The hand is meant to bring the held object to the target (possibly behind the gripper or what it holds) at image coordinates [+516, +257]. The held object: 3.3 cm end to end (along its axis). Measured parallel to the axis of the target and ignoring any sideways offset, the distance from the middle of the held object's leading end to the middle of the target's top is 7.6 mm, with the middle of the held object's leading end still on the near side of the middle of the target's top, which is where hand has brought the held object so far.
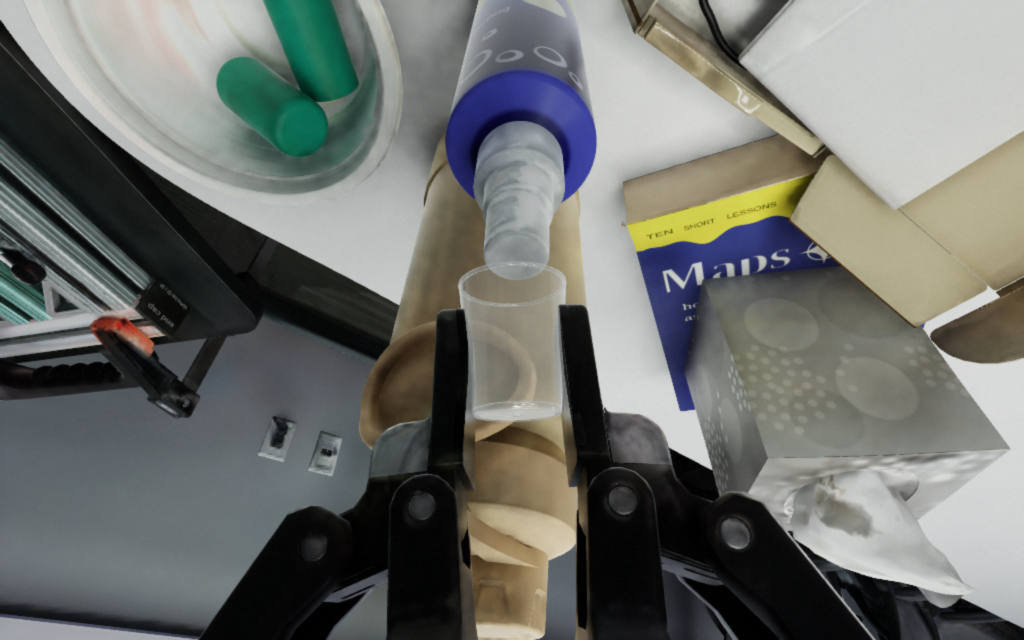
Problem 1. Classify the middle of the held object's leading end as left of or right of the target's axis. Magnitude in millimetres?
0.7 mm left

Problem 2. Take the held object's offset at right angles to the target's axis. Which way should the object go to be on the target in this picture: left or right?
right

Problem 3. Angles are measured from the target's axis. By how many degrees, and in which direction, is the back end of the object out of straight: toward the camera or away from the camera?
22°, away from the camera

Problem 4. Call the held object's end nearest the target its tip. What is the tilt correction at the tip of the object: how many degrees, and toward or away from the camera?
22° away from the camera

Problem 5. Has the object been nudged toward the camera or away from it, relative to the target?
Away from it

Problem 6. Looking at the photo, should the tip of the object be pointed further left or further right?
It should be pointed further right.
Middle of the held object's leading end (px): [512, 284]
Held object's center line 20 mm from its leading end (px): [515, 360]
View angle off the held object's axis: 67 degrees
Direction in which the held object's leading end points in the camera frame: [-0.03, -0.94, 0.33]
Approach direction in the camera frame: [0.03, -0.76, 0.65]
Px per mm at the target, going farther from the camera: 2.9
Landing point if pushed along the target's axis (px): [513, 264]
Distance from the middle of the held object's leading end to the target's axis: 2.8 mm
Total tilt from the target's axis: 22 degrees
